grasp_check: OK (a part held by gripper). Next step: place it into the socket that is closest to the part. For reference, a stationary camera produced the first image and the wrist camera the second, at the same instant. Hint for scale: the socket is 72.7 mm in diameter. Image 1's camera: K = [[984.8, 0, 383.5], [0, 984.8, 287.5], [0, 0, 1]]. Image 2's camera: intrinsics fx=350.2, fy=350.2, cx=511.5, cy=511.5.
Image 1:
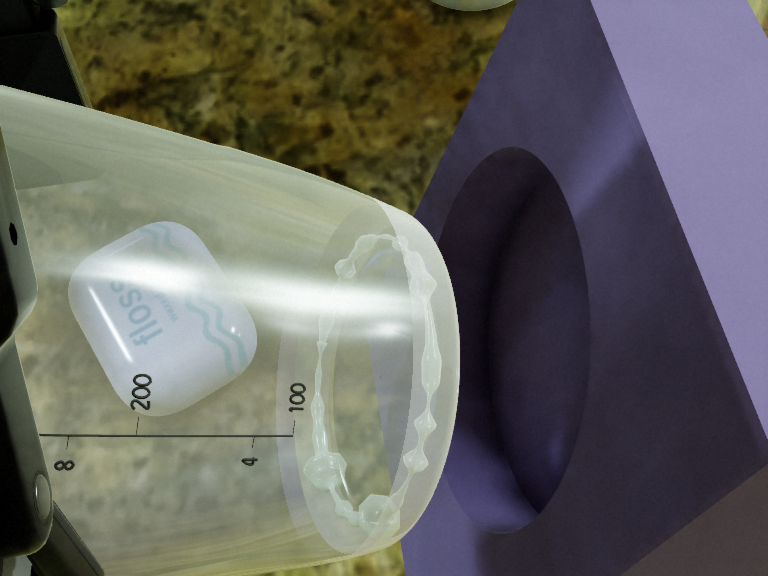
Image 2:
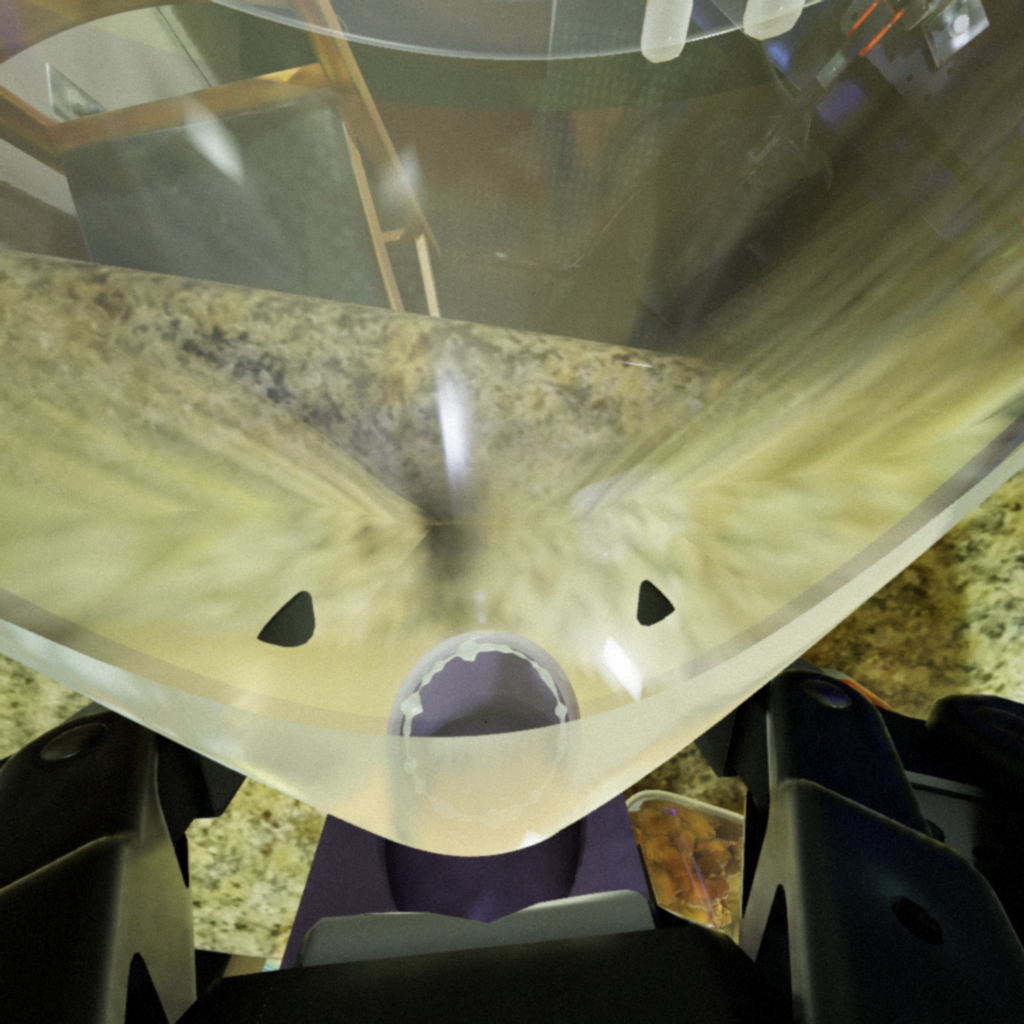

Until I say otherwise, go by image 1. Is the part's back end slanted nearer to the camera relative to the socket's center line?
Yes
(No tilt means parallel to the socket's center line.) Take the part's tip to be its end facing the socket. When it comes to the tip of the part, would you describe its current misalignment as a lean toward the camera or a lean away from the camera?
Away
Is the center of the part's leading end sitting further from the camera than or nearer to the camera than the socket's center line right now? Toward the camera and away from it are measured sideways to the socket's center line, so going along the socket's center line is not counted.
Further
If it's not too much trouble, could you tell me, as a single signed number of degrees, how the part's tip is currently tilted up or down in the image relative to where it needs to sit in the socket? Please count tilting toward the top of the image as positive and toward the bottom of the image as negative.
-3°
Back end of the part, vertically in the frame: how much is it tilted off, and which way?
3°, up
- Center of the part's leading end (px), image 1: (388, 379)
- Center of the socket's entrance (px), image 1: (492, 339)
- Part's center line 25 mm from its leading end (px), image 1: (269, 369)
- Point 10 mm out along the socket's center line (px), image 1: (444, 337)
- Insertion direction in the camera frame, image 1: [0.95, 0.05, 0.32]
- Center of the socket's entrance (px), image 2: (484, 793)
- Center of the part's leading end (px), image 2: (485, 723)
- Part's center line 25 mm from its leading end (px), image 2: (484, 693)
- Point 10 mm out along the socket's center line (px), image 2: (484, 782)
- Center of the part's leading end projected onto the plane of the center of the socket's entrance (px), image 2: (486, 743)
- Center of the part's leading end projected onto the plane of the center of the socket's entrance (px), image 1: (462, 380)
